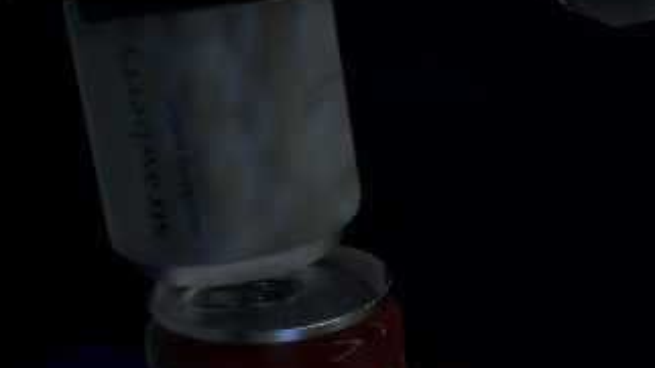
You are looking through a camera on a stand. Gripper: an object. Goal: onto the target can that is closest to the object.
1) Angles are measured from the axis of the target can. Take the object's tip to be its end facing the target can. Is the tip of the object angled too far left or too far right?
Too far right
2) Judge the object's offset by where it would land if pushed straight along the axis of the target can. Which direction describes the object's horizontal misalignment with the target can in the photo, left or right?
Left
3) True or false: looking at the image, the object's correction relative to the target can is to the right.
True
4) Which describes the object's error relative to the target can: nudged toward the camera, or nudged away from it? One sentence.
It's nudged away from the camera.
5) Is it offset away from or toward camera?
Away
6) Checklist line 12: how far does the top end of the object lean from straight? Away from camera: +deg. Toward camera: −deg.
3°
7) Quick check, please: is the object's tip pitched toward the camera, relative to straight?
Yes
